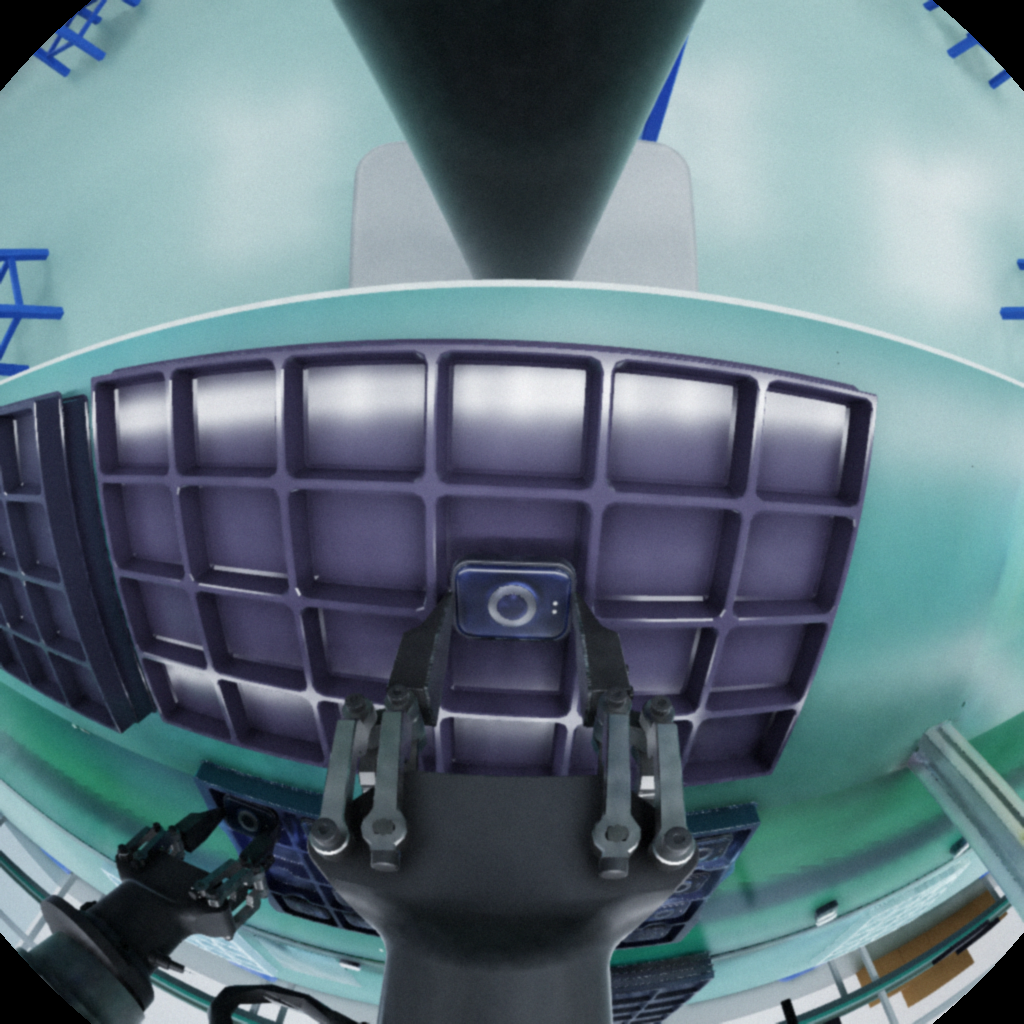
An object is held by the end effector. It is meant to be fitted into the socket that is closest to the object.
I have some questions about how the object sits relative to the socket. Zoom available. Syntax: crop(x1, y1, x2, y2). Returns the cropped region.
crop(360, 430, 660, 730)
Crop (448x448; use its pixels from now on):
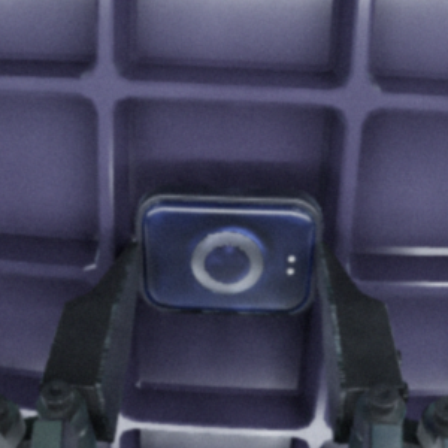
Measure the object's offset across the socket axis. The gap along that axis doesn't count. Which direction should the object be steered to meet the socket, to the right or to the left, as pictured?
It should be steered to the left.
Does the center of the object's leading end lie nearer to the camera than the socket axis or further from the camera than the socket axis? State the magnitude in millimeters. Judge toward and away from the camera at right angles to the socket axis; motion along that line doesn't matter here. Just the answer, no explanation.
Further, 12 mm
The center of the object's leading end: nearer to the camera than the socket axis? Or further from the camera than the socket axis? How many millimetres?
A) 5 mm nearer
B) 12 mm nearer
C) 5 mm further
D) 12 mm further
D
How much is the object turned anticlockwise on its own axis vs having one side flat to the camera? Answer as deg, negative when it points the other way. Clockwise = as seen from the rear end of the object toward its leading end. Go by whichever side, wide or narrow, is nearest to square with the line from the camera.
1.5
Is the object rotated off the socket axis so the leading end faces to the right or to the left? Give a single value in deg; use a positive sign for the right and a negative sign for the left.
0.0
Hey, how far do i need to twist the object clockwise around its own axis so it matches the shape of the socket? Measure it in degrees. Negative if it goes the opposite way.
0.7
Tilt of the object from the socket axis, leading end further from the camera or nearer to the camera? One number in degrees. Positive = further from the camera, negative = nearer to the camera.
-3.5
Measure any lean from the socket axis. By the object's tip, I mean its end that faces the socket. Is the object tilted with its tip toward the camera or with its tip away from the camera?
It's tilted 3.5° with its tip toward the camera.
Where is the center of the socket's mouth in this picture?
(225, 194)
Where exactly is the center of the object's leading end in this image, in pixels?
(228, 245)
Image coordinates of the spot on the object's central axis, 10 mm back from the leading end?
(227, 263)
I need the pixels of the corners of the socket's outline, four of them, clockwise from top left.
(110, 95), (349, 106), (331, 283), (112, 272)
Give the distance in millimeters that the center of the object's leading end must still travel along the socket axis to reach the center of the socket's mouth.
9 mm
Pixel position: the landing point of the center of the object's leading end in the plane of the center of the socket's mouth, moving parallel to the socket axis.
(229, 232)
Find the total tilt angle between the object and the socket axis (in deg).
3.5°
